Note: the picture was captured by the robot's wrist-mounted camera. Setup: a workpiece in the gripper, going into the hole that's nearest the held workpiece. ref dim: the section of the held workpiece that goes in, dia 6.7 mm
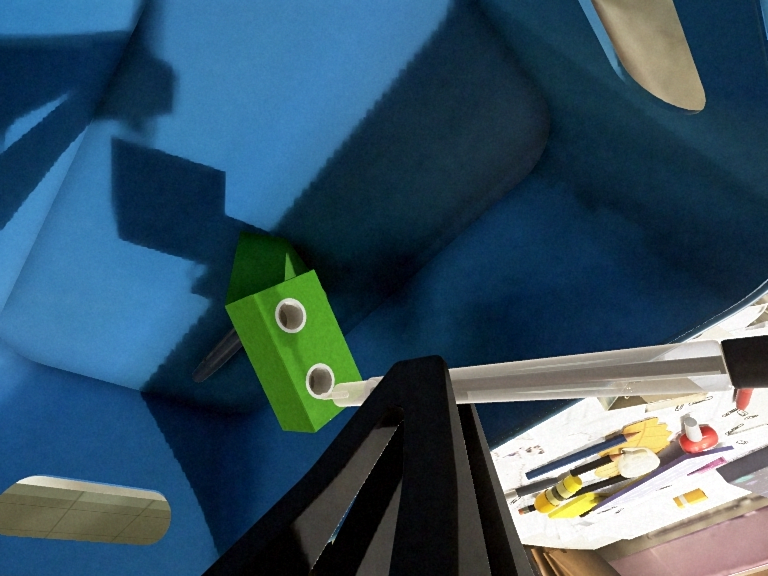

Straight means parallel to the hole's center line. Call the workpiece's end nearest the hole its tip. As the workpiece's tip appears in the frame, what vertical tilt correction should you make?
Tip tilted up

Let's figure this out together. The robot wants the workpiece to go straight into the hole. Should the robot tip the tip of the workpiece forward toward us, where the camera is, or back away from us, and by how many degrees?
Back away from us, 4 degrees.

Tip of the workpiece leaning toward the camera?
Yes

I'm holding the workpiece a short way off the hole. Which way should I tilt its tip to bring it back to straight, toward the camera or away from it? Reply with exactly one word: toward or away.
away

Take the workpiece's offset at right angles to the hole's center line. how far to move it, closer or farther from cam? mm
farther, 2 mm

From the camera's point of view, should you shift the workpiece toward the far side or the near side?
The far side

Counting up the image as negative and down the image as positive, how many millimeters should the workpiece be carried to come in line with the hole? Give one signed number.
-5 mm
